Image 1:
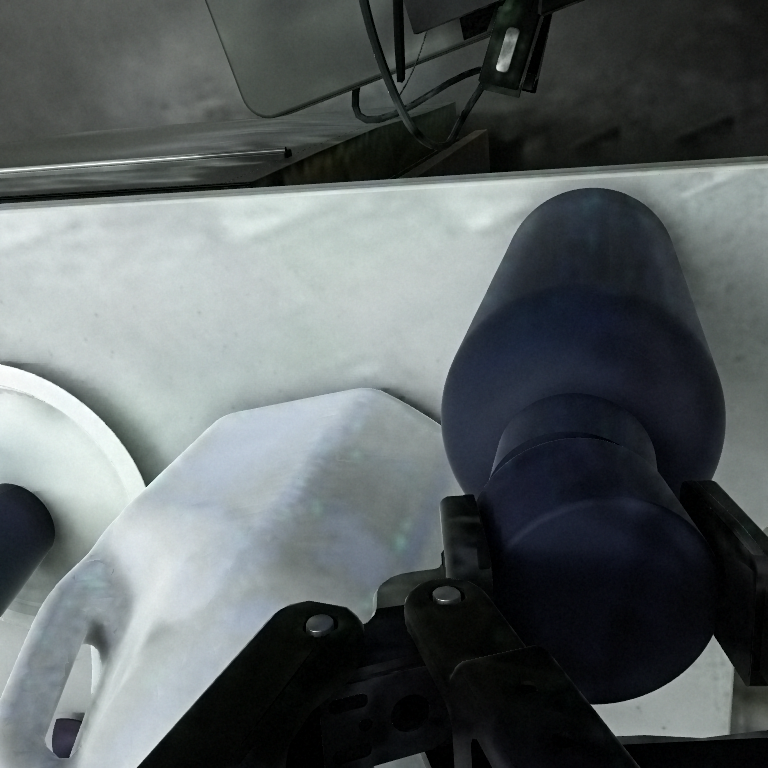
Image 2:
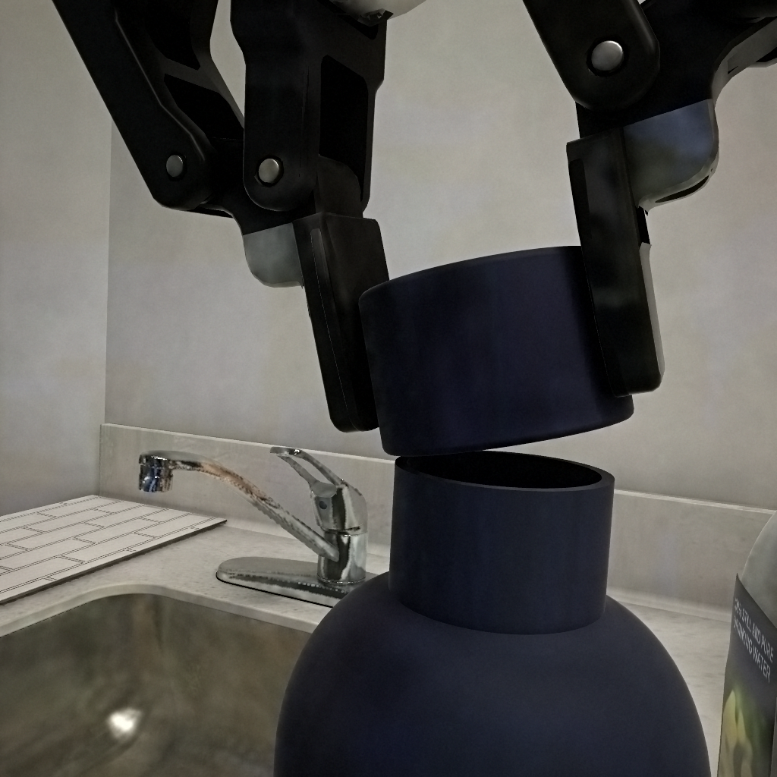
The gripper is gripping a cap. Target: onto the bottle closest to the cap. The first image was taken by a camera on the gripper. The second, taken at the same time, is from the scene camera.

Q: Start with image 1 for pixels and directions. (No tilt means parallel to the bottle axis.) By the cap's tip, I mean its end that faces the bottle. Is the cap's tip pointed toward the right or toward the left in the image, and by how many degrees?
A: Toward the left, 12.9°
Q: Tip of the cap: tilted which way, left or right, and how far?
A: 12.9° to the left
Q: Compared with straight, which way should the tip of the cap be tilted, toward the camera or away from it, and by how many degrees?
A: Toward the camera, 2.6°
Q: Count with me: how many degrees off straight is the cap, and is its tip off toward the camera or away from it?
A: 2.6 degrees, away from the camera.
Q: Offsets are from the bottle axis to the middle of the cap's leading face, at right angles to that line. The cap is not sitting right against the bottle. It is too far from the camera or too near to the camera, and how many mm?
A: Too far from the camera, by 1.7 mm.
